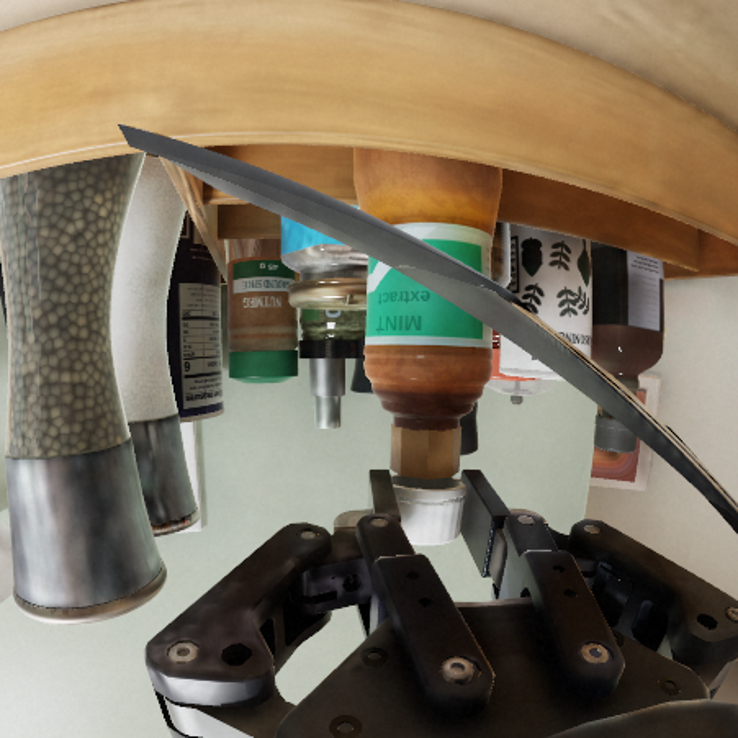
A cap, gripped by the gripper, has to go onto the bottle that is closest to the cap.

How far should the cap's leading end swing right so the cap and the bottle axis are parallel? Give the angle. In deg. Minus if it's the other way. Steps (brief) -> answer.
Leading end at (424, 481)
10 mm back along its center line: (422, 508)
If it were straight, that would be at (423, 508)
The difference has a component of 0.1 px left
At about 2.8 px/mm, that's 0.1 / 2.8 = 0.0 mm
Its tail end leans asin(0.0 / 10) = 0° that way
=> 0

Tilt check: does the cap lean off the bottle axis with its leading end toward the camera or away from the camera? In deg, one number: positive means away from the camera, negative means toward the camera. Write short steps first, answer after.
Leading end at (424, 481)
10 mm back along its center line: (422, 508)
If it were straight, that would be at (423, 508)
The difference has a component of 0.6 px toward the camera
At about 0.88 px/mm, that's 0.6 / 0.88 = 0.7 mm
Its tail end leans asin(0.7 / 10) = 4° that way, so its leading end points away from the camera
=> 4
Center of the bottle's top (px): (424, 470)
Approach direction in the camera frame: [-0.01, -0.97, -0.26]
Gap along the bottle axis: 3.1 mm
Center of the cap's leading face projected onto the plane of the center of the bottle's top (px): (424, 472)
